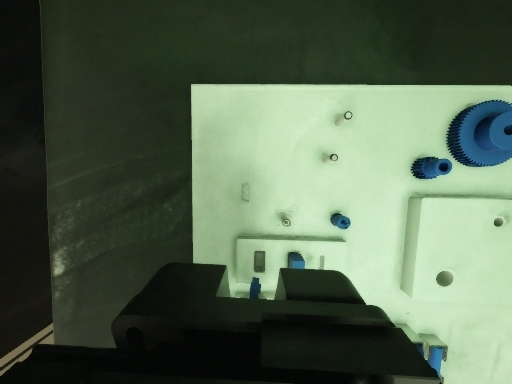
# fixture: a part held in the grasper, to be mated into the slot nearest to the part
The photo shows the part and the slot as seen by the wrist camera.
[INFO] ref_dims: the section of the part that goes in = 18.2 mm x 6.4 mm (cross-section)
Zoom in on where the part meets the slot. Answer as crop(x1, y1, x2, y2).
crop(200, 220, 300, 320)
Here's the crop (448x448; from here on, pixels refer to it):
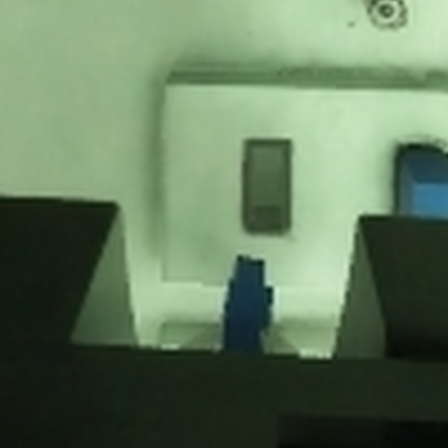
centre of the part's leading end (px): [243, 295]
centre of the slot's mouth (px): [266, 187]
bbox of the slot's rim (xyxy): [250, 147, 283, 226]
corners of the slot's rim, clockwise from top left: [252, 147], [283, 148], [281, 226], [250, 225]
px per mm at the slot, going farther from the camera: 4.1
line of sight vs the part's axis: 37 degrees
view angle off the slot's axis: 28 degrees
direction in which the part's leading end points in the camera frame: [0.02, -0.09, 1.00]
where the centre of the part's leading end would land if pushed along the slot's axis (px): [245, 255]

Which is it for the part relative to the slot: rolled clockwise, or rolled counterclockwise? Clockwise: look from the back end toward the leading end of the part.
clockwise

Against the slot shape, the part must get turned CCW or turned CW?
CCW

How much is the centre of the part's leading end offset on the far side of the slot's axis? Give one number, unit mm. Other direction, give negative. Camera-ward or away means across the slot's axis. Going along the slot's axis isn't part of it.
17.2

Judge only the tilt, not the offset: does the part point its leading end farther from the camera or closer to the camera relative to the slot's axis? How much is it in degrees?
1 degree closer

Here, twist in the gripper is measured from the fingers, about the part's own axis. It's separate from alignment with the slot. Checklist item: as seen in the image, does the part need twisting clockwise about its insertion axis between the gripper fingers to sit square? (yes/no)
No

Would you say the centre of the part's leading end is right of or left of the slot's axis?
left

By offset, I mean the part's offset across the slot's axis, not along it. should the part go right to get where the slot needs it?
yes
